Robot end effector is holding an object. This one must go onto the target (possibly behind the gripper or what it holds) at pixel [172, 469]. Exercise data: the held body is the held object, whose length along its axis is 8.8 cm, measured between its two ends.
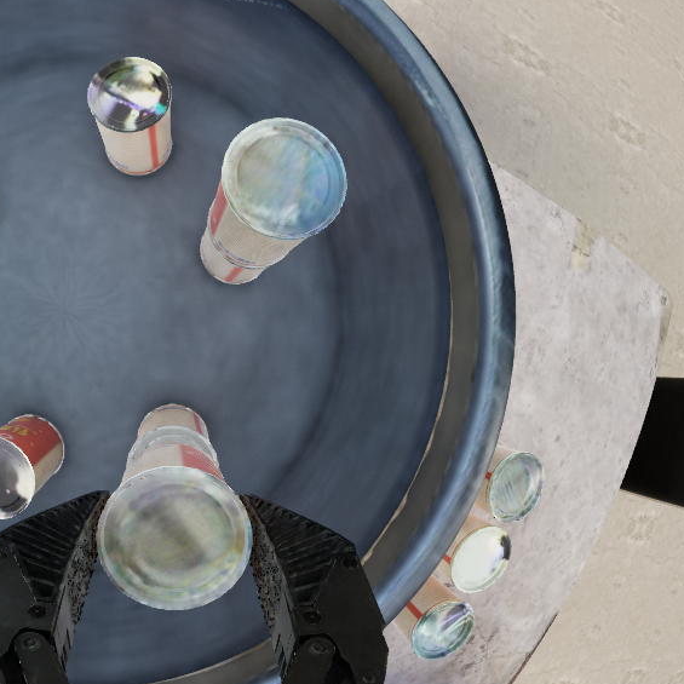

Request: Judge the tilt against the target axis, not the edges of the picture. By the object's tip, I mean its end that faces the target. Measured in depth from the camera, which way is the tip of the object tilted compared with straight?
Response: Away from the camera
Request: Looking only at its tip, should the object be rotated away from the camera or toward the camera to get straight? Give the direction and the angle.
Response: Toward the camera, 6°
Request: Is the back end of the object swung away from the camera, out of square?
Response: No
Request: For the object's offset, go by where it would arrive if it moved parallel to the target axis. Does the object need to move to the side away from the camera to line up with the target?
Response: No
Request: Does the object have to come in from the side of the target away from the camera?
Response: Yes
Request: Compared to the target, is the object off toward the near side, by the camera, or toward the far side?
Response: Toward the far side, 2.4 mm.
